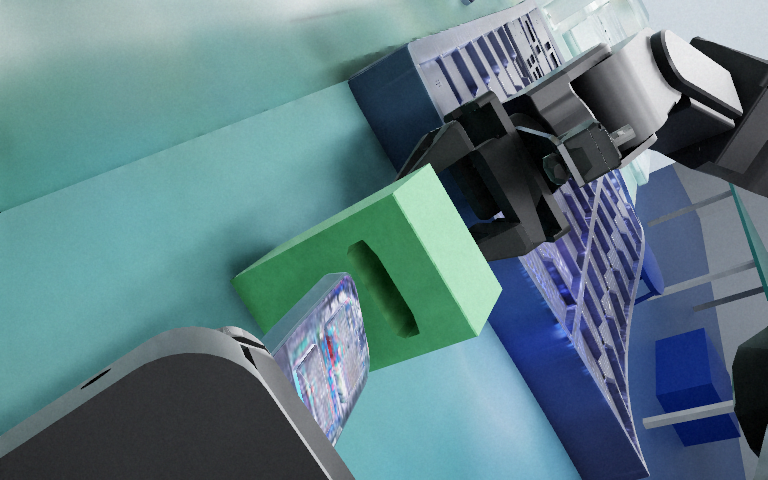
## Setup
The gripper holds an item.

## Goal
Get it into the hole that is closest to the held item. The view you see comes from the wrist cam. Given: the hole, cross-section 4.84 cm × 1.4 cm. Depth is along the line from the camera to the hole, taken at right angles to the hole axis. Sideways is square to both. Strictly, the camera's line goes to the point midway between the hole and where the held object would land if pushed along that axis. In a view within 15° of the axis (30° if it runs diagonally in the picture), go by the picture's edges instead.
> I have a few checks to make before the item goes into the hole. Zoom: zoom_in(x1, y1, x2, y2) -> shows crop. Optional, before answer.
zoom_in(200, 190, 490, 480)
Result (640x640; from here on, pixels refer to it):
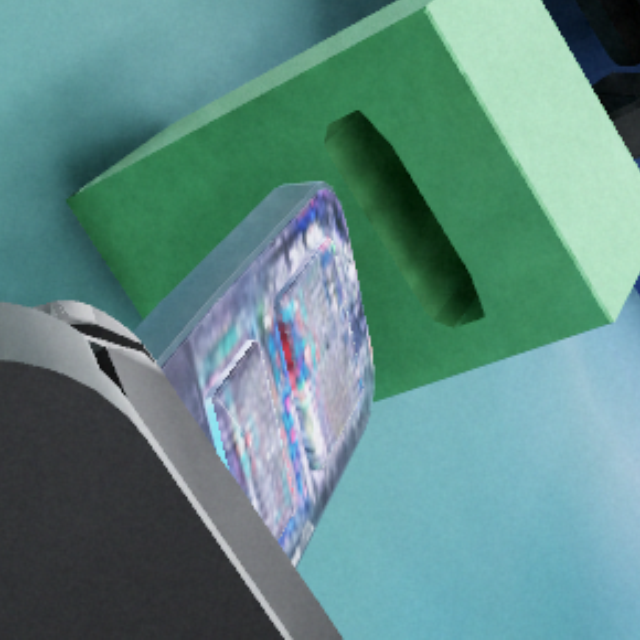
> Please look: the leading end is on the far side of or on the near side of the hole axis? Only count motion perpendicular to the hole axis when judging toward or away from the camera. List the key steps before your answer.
Leading end at (337, 285), hole at (404, 222)
Gap along the axis ≈ 24.5 mm
Pushed straight in, it lands at (392, 223)
Its miss has a component of 8.8 px to the far side
Scale that way ≈ 4.05 px/mm
Offset = 8.8 / 4.05 = 2.2 mm
Final answer: far side
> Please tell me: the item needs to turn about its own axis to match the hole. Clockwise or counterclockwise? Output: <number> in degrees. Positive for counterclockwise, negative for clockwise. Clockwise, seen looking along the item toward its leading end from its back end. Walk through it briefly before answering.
Across its leading end, its midline runs from (313, 286) to (361, 283)
Matched to the hole, that would run from (317, 294) to (357, 275)
So it's rolled about 21° clockwise
Final answer: 21
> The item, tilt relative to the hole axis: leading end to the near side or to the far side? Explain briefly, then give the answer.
If it were straight, the item would be seen about 41° from end-on
It's seen about 30° from end-on
Its back end leans 41 - 30 = 11° to the near side, so its leading end points to the far side
Final answer: far side
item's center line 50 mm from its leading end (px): (237, 429)
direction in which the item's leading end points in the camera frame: [0.24, -0.30, 0.92]
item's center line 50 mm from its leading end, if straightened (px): (188, 451)
